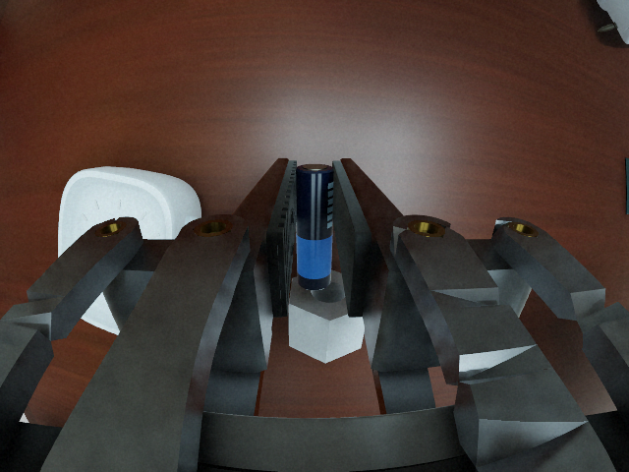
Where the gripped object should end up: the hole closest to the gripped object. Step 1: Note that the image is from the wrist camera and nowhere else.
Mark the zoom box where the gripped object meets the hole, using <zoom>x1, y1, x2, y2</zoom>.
<zoom>260, 170, 420, 330</zoom>
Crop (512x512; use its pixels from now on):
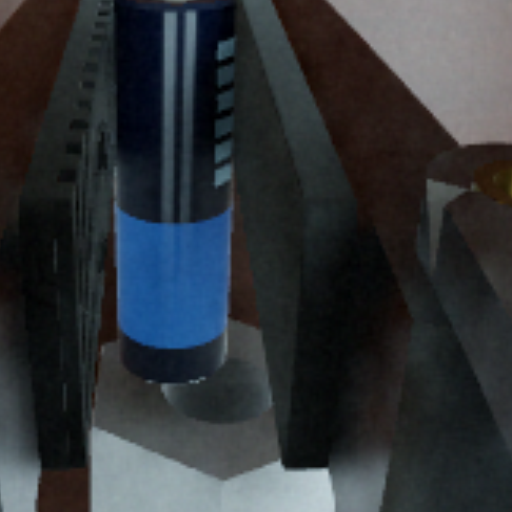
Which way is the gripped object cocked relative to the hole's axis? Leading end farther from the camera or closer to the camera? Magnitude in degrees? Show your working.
Leading end at x=172, y=365
30 mm back along its center line: x=173, y=155
If it were straight, that would be at x=183, y=157
The difference has a component of 1.3 px farther from the camera
At about 3.34 px/mm, that's 1.3 / 3.34 = 0.4 mm
Its tail end leans asin(0.4 / 30) = 1° that way, so its leading end points closer to the camera
Final answer: 1° closer
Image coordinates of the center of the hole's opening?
x=219, y=388
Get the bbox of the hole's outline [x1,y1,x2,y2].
[162, 355, 275, 423]
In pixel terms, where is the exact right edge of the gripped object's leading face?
x=221, y=367
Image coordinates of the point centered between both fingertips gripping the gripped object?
x=174, y=55
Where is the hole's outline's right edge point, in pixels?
x=275, y=391
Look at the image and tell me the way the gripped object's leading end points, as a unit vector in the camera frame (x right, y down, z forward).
[-0.01, 0.90, 0.43]
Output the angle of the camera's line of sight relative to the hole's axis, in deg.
53
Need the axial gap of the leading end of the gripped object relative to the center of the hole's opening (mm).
3.4
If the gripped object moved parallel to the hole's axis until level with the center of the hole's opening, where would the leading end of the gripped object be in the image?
x=171, y=385
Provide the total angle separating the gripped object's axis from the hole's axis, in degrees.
2
